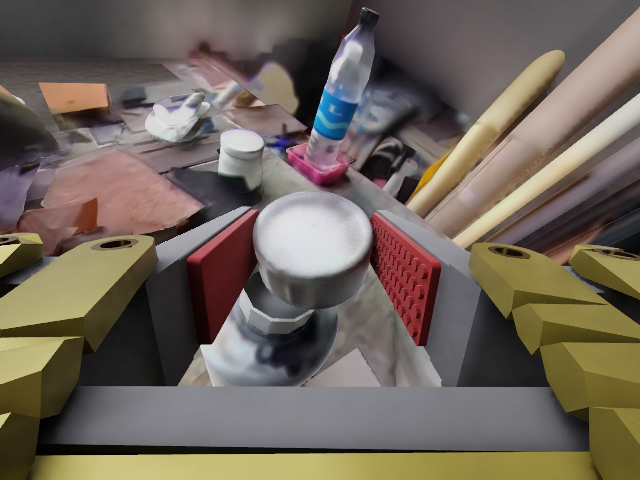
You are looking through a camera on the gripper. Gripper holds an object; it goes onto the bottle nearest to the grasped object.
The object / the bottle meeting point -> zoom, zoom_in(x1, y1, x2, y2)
zoom_in(200, 200, 390, 390)
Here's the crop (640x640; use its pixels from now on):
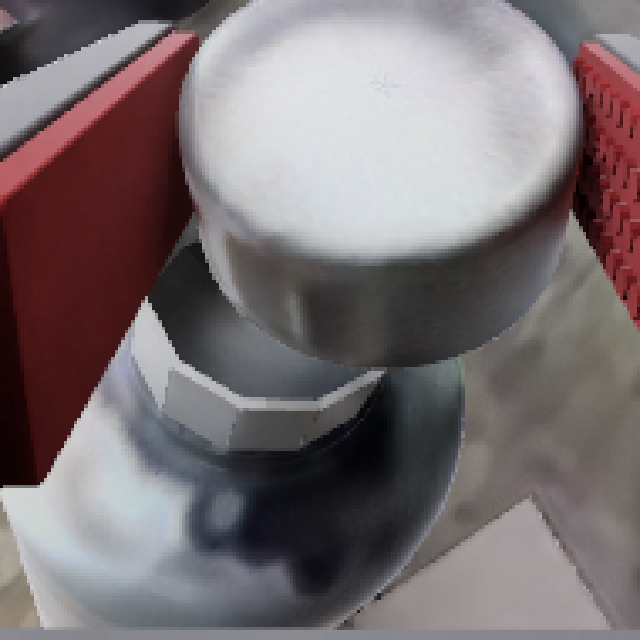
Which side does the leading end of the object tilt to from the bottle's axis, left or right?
right
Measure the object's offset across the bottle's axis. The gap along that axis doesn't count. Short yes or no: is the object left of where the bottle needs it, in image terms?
No
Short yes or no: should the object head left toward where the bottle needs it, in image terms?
Yes
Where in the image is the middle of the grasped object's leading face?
(383, 202)
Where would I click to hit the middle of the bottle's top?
(281, 277)
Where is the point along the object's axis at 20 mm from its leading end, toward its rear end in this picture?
(386, 100)
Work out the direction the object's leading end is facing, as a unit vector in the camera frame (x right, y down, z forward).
[-0.03, 0.65, 0.76]
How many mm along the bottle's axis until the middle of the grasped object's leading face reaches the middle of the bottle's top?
23.6 mm
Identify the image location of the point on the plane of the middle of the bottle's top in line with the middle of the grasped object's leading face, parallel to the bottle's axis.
(342, 288)
